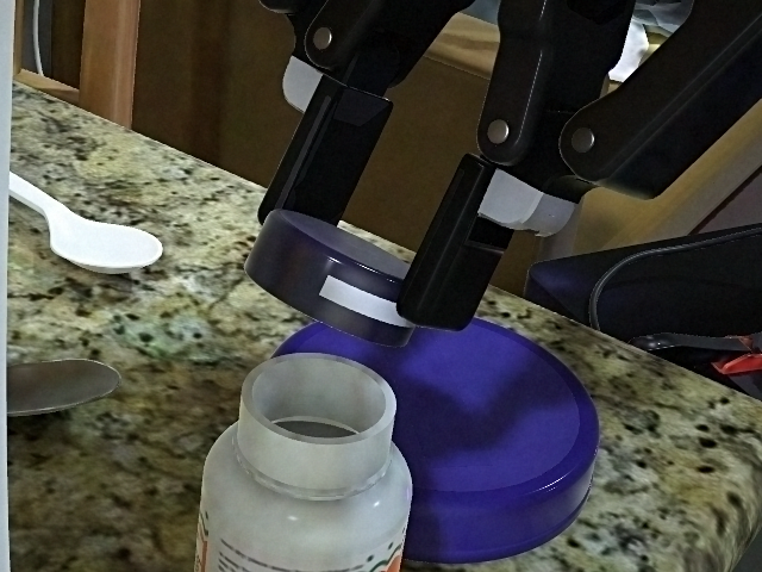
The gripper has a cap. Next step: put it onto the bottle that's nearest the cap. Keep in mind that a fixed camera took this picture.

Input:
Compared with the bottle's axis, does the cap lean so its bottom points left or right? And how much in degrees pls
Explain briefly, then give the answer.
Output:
Bottom at (325, 305)
10 mm back along its center line: (344, 265)
If it were straight, that would be at (330, 267)
The difference has a component of 14.1 px right
At about 4.58 px/mm, that's 14.1 / 4.58 = 3.1 mm
Its back end leans asin(3.1 / 10) = 18° that way, so its bottom points left
Answer: 18 degrees left

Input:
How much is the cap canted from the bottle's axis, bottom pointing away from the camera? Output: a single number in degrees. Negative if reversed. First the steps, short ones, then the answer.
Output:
If it were straight, the cap would be seen about 58° from end-on
It's seen about 80° from end-on
Its back end leans 80 - 58 = 22° farther from the camera, so its bottom points closer to the camera
Answer: -22

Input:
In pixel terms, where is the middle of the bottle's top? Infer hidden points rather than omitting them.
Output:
(319, 396)

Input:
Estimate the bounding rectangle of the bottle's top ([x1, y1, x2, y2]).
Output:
[241, 352, 396, 444]

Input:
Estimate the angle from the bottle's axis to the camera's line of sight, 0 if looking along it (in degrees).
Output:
55

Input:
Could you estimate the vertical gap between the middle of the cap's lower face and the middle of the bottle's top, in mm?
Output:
25.5

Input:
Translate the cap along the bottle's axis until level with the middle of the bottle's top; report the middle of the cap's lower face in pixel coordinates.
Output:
(313, 399)

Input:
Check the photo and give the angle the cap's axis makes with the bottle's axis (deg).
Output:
27
